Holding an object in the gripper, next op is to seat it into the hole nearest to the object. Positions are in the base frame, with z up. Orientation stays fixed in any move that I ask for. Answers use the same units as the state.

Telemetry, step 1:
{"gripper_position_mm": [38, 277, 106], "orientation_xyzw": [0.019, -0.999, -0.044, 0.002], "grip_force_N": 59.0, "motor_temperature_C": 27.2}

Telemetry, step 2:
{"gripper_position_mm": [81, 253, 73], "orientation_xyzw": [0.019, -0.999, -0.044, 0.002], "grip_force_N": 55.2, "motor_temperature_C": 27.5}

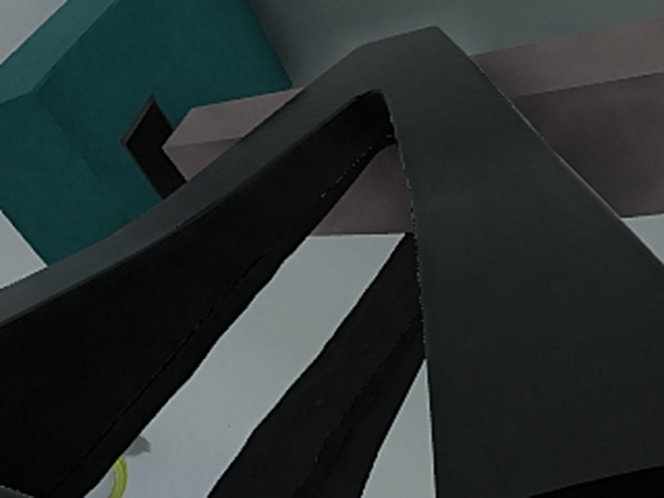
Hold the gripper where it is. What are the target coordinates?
[81, 253, 73]
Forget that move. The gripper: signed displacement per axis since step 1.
[43, -24, -33]
